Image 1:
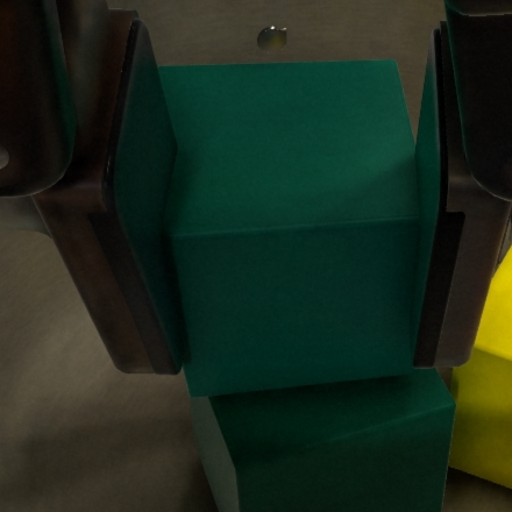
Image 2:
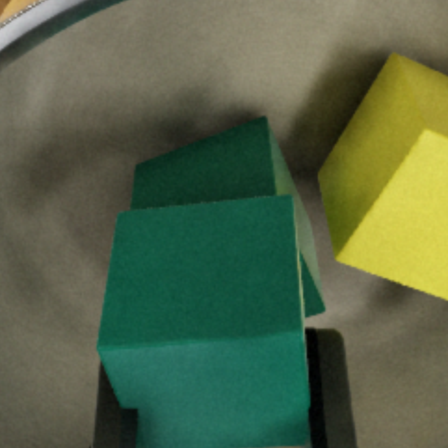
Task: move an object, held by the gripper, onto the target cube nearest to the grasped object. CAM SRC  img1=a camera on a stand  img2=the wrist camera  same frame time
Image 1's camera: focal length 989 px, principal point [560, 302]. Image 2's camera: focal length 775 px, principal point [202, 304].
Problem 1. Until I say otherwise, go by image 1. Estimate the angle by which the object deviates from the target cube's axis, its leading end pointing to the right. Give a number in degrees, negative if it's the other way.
2
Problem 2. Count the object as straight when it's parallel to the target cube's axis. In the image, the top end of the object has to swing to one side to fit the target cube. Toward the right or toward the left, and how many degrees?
Toward the right, 2°
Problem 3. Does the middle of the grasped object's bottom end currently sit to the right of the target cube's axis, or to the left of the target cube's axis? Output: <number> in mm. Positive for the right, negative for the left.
-2
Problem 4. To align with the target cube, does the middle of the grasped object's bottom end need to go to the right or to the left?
right
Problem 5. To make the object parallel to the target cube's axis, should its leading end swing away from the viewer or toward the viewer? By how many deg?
toward, 6°
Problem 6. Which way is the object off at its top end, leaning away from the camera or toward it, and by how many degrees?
Toward the camera, 6°
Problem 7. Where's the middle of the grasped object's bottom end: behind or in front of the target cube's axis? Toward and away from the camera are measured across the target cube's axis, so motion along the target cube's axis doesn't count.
behind
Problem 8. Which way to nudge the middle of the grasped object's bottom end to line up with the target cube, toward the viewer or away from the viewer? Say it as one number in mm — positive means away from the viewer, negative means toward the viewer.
-7
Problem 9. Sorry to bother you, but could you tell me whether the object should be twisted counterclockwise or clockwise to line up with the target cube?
Counterclockwise
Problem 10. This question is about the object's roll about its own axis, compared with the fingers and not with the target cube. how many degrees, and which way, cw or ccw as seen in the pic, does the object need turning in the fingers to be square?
7° cw
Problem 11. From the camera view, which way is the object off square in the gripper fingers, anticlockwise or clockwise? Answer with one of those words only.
anticlockwise
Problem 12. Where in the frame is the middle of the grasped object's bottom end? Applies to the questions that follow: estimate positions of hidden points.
[301, 301]
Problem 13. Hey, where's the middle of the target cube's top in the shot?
[315, 356]
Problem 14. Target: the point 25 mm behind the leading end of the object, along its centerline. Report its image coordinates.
[289, 164]
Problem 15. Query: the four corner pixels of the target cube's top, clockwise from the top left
[175, 309], [378, 265], [459, 404], [235, 471]
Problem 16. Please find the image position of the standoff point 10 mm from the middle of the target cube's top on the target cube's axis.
[314, 302]
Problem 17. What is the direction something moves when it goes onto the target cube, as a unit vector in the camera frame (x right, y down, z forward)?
[-0.16, 0.73, 0.67]
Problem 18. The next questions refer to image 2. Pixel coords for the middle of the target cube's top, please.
[228, 283]
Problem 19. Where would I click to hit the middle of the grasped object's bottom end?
[216, 264]
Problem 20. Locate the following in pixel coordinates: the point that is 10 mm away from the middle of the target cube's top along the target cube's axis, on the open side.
[230, 319]
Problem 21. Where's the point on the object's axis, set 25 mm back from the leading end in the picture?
[213, 378]
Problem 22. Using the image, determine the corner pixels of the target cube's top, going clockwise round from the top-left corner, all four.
[122, 250], [277, 196], [327, 313], [188, 355]
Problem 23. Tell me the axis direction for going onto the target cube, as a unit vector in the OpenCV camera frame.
[0.00, -0.67, 0.74]
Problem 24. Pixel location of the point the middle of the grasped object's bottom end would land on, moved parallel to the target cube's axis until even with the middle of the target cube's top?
[216, 252]
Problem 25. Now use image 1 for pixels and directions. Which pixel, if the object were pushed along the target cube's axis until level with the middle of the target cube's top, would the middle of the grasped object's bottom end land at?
[301, 318]
